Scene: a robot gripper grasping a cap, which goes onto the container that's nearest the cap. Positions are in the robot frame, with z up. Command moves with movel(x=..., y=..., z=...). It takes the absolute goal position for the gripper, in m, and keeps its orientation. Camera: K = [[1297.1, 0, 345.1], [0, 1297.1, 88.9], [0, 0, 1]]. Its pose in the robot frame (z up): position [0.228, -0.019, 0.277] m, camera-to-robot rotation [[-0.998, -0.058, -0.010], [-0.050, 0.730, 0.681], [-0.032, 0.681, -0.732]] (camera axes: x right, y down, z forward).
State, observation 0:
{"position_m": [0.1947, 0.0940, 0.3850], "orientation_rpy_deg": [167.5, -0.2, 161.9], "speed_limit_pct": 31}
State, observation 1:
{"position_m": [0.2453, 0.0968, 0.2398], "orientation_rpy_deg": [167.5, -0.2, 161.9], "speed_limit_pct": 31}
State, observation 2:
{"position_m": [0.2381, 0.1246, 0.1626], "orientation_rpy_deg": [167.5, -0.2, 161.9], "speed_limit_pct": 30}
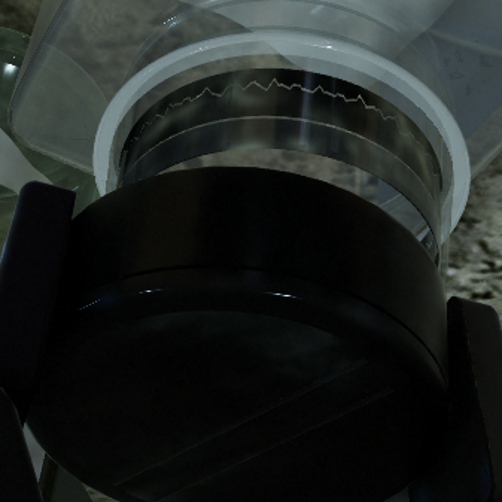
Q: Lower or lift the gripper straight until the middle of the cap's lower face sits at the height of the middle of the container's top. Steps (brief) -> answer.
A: Now at [0.2381, 0.1246, 0.1626]
Move by [0.0000, 0.0000, -0.0053]
x: 0.2381 + 0.0000 = 0.2381
y: 0.1246 + 0.0000 = 0.1246
z: 0.1626 - 0.0053 = 0.1573
=> movel(x=0.2381, y=0.1246, z=0.1573)
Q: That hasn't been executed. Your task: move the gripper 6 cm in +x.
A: movel(x=0.2981, y=0.1246, z=0.1626)
